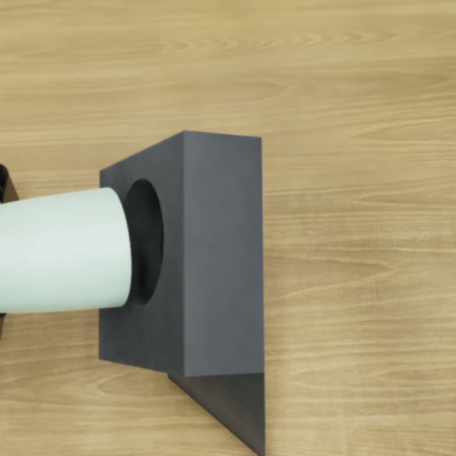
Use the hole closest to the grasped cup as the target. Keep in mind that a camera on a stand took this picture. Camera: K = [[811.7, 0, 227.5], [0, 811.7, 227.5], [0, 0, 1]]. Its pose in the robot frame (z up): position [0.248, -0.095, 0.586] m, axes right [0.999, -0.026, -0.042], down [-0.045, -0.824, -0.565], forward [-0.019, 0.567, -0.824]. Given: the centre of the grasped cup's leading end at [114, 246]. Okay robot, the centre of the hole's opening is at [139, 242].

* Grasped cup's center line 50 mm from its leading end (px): [36, 255]
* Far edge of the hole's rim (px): [117, 242]
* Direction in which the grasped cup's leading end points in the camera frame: [0.92, -0.10, 0.39]
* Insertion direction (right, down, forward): [0.90, 0.03, 0.44]
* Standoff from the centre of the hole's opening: 8.2 mm
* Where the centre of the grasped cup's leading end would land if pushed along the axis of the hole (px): [125, 246]
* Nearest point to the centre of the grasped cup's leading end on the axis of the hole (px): [126, 242]
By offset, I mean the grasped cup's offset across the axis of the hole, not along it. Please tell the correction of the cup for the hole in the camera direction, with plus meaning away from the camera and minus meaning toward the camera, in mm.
-24.6 mm
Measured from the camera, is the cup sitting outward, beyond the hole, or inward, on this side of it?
Outward
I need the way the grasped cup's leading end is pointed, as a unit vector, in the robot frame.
[0.91, 0.27, -0.30]
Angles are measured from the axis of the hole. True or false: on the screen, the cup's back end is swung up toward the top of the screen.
False
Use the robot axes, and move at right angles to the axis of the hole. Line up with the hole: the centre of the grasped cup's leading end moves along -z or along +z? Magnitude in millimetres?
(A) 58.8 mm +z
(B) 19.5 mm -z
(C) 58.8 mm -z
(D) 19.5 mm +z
D
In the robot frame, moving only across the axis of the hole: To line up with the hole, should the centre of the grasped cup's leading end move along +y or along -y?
-y
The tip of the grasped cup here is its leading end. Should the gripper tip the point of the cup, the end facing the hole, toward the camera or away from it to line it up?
Away from it
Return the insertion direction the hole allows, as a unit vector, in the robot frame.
[0.88, 0.20, -0.42]
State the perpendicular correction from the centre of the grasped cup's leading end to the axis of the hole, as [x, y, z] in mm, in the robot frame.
[11.6, -9.9, 19.5]
